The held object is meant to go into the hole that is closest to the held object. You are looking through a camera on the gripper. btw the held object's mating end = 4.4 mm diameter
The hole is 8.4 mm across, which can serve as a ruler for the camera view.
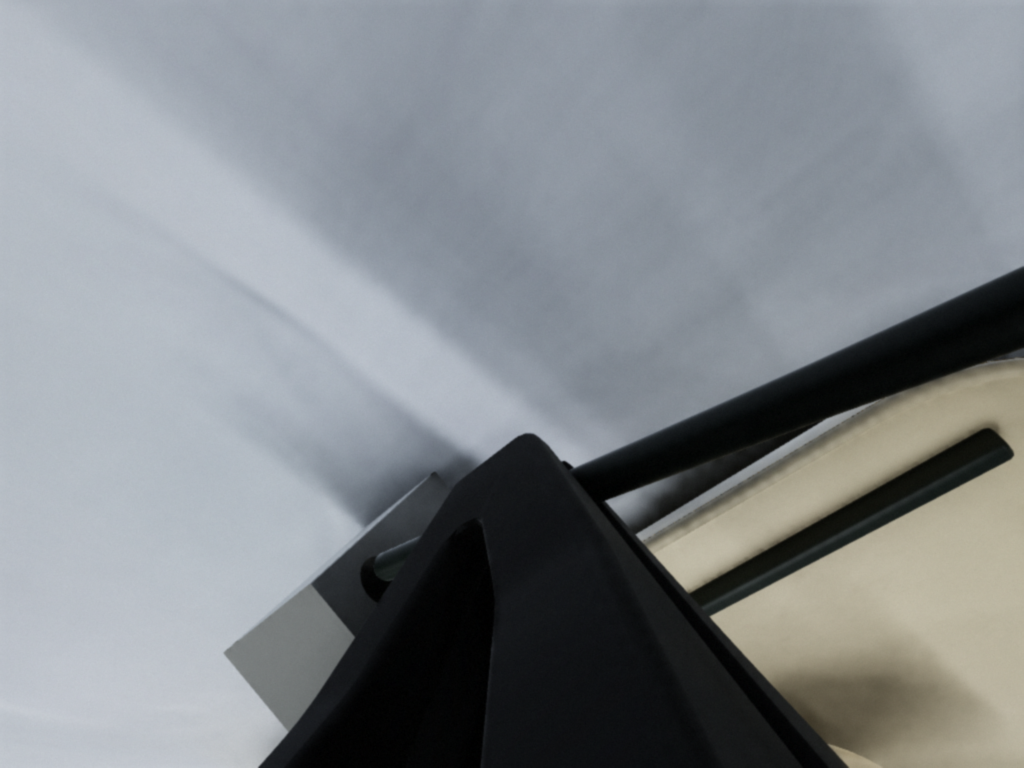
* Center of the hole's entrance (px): (382, 580)
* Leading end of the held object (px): (382, 567)
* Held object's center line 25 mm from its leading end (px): (488, 525)
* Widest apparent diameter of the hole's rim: 52 px
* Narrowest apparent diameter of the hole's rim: 38 px
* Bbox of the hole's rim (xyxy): [360, 556, 402, 605]
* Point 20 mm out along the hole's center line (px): (462, 521)
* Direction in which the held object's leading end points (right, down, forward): [-0.68, 0.41, 0.60]
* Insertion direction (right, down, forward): [-0.70, 0.58, 0.42]

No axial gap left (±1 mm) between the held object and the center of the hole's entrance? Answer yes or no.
No
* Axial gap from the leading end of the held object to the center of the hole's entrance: 4.9 mm
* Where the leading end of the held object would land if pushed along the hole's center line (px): (364, 581)

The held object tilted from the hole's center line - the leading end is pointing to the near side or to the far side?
Far side

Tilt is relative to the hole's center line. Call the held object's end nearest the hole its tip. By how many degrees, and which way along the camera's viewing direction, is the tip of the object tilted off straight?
12° away from the camera

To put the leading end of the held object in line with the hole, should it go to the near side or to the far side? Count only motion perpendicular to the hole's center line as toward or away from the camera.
Far side

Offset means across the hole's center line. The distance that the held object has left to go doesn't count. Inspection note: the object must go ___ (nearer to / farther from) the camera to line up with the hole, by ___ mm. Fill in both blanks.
Farther from, 3.3 mm
